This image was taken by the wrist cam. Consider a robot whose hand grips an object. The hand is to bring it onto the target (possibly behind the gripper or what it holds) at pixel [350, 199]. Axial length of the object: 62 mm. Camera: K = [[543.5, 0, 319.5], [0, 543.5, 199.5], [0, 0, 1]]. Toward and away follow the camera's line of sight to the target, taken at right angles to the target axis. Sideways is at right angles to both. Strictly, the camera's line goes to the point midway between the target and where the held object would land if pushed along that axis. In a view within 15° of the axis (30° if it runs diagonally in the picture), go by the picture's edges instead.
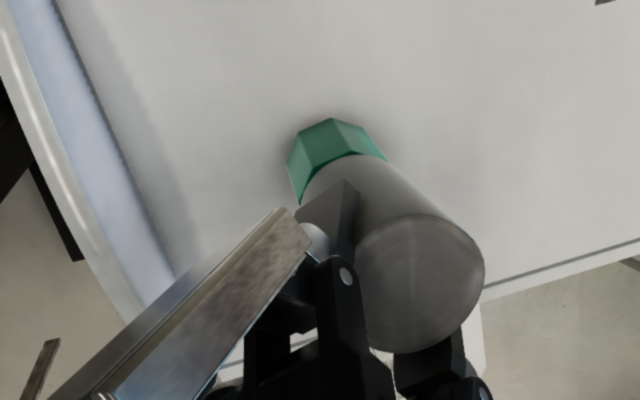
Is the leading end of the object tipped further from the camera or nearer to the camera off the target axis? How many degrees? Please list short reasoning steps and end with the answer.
If it were straight, the object would be seen about 31° from end-on
It's seen about 26° from end-on
Its rear end leans 31 - 26 = 5° nearer to the camera, so its leading end points further from the camera
=> 5° further
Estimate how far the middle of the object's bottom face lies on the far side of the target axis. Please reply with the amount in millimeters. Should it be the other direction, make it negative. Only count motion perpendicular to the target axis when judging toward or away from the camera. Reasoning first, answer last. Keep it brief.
Leading end at (355, 208), target at (350, 199)
Gap along the axis ≈ 2.8 mm
Pushed straight on, it lands at (353, 204)
Its miss has a component of 5.8 px further from the camera
Scale that way ≈ 2.25 px/mm
Offset = 5.8 / 2.25 = 2.6 mm
=> +2.6
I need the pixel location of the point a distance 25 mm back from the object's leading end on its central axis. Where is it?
(373, 234)
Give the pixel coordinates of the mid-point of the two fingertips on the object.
(377, 244)
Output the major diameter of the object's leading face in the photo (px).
112
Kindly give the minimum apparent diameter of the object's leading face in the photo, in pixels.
101
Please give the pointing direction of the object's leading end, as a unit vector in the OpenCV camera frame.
[-0.19, -0.35, 0.92]
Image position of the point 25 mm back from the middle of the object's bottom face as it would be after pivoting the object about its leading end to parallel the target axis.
(372, 241)
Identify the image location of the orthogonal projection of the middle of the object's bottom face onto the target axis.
(352, 202)
